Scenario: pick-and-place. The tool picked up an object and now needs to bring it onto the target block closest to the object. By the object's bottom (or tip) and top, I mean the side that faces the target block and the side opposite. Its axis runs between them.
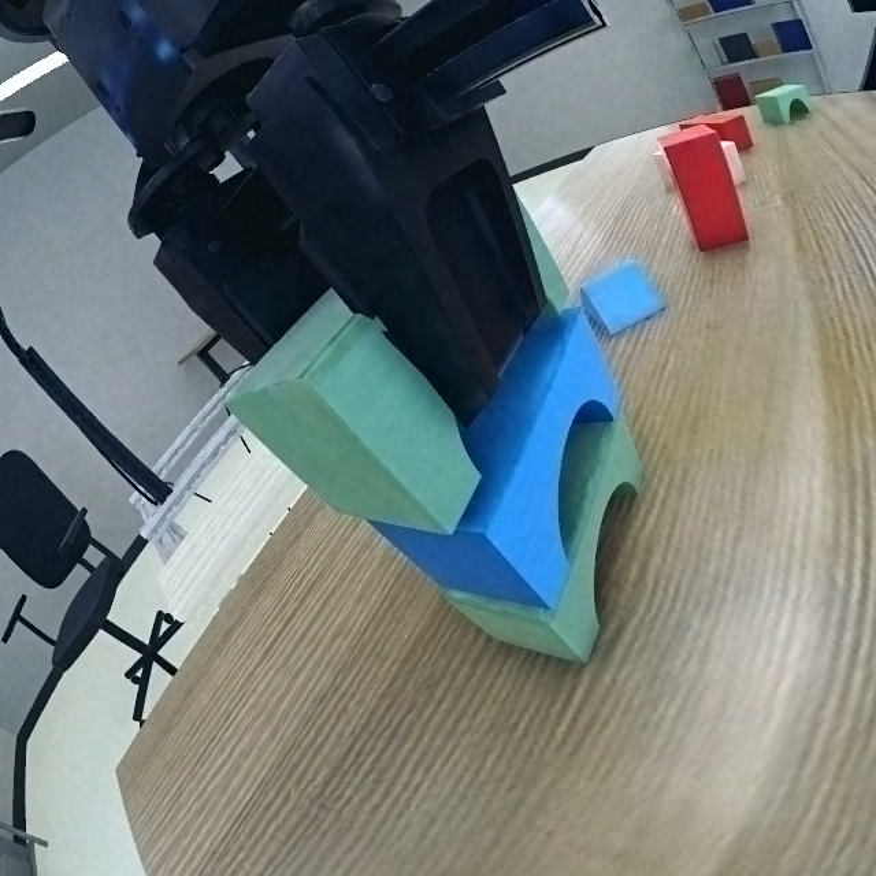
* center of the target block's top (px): (481, 399)
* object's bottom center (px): (464, 393)
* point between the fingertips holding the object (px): (433, 378)
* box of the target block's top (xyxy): [358, 301, 582, 534]
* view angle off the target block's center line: 59°
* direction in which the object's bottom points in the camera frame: [0.54, 0.66, 0.53]
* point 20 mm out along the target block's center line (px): (426, 319)
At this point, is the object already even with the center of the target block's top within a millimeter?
no
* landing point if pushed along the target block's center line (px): (472, 405)
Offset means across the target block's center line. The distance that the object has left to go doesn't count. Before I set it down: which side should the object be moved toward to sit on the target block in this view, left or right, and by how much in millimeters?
Right, 2.2 millimeters
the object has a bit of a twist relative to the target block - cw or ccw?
cw
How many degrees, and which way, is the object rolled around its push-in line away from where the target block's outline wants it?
2° clockwise.
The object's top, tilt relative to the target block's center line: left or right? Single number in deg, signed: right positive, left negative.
-1
